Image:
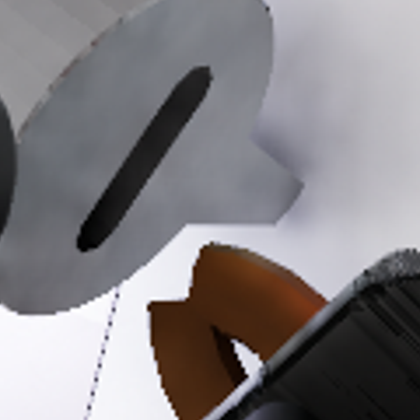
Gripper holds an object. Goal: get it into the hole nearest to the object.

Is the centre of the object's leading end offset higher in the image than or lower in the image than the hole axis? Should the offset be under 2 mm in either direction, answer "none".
lower
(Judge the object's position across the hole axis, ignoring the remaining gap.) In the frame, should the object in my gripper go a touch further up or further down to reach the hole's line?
up
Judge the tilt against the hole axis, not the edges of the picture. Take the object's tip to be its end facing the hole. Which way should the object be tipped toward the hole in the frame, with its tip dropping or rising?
dropping
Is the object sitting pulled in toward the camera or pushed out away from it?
Pushed out away from the camera, 13.6 mm.
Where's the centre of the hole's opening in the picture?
[143, 161]
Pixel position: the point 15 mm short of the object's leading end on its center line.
[231, 339]
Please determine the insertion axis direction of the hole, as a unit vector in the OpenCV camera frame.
[-0.76, -0.59, 0.28]
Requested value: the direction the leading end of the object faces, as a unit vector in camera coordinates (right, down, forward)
[-0.61, -0.72, 0.33]
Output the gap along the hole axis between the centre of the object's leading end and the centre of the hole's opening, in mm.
12.4 mm
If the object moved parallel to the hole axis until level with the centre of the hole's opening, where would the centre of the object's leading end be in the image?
[131, 230]
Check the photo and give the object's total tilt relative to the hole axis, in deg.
12°
